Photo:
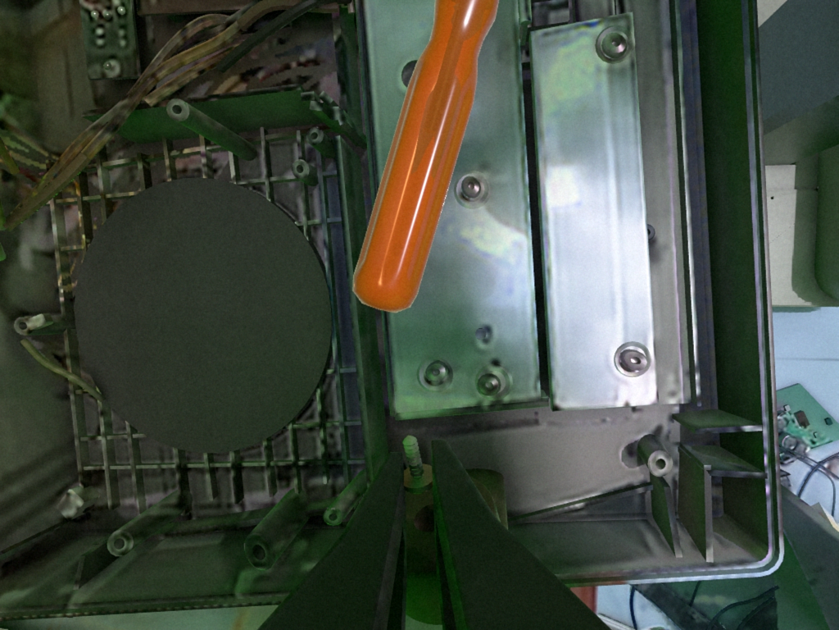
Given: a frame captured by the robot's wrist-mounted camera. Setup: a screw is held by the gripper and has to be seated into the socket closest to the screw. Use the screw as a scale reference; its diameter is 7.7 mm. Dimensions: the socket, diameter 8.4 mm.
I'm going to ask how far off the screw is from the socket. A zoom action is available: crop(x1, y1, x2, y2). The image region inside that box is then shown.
crop(370, 400, 540, 570)
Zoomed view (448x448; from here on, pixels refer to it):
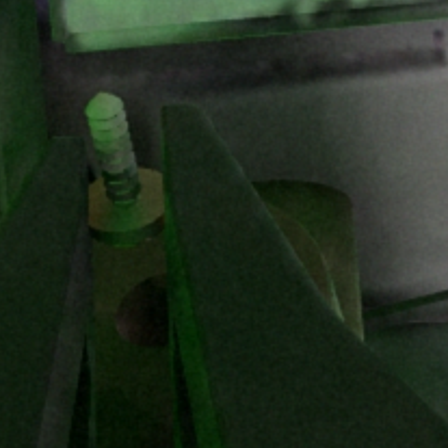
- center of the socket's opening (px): (161, 309)
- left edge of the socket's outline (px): (116, 327)
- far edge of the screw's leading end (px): (121, 196)
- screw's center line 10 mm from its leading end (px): (108, 123)
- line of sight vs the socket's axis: 47°
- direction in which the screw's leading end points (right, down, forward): [0.19, 0.91, 0.36]
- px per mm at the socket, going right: 11.4
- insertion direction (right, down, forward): [0.27, 0.88, 0.38]
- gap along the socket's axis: 13 mm
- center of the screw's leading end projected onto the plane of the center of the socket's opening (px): (173, 341)
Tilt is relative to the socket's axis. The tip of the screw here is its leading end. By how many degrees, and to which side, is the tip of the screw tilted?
5° to the left
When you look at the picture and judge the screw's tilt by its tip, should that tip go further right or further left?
The tip should go further right.
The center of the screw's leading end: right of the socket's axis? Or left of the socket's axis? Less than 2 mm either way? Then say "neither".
neither
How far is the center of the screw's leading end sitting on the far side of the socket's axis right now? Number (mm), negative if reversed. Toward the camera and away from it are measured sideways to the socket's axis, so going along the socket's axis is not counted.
-4
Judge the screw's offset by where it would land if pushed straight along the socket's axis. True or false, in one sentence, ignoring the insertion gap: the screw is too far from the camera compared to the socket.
False, it is not too far from the camera.
